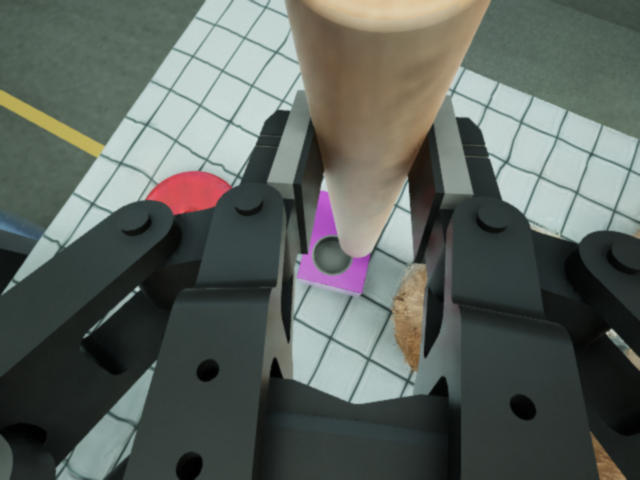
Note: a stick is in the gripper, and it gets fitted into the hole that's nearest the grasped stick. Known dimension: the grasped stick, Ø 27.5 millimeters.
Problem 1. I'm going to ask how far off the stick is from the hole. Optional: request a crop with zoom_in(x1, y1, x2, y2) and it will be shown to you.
zoom_in(270, 160, 420, 310)
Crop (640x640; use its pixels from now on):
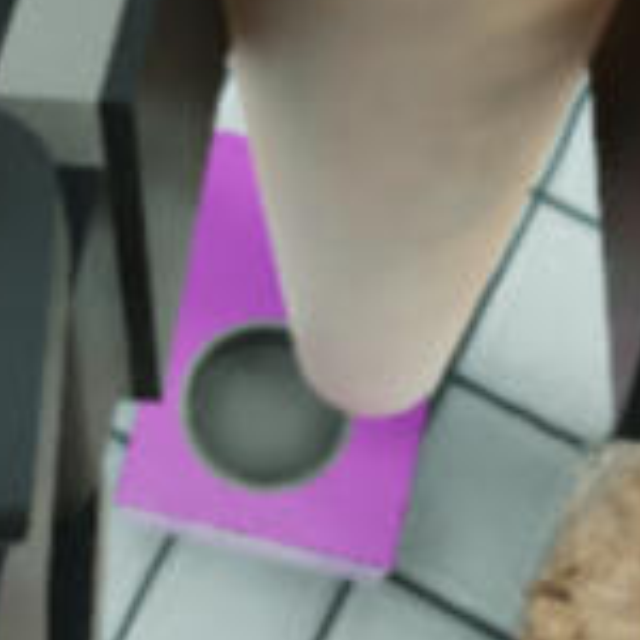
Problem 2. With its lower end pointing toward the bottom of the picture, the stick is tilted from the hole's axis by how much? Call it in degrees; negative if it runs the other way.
-4.4
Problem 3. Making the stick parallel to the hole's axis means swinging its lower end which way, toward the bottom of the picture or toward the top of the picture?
Down
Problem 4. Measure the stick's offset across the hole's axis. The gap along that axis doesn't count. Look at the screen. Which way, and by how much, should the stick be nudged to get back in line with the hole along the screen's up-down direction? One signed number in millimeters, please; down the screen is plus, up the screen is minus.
+6.9 mm
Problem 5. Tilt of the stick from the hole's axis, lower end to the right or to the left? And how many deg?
Right, 4.7°
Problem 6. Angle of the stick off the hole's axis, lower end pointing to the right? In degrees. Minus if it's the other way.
4.7
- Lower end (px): (372, 340)
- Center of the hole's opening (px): (266, 405)
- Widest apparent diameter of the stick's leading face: 154 px
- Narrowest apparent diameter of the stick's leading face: 151 px
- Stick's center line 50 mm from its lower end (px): (378, 289)
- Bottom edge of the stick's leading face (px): (374, 417)
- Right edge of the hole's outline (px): (347, 405)
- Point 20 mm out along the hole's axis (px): (270, 384)
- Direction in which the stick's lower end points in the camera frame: [0.09, 0.15, 0.98]
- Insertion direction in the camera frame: [0.00, 0.23, 0.97]
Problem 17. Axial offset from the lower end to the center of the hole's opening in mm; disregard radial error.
Unclear from nearly end-on: about 7 to 37 mm. A look from the side would help.
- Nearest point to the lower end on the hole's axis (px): (271, 378)
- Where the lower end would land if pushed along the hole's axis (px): (360, 370)
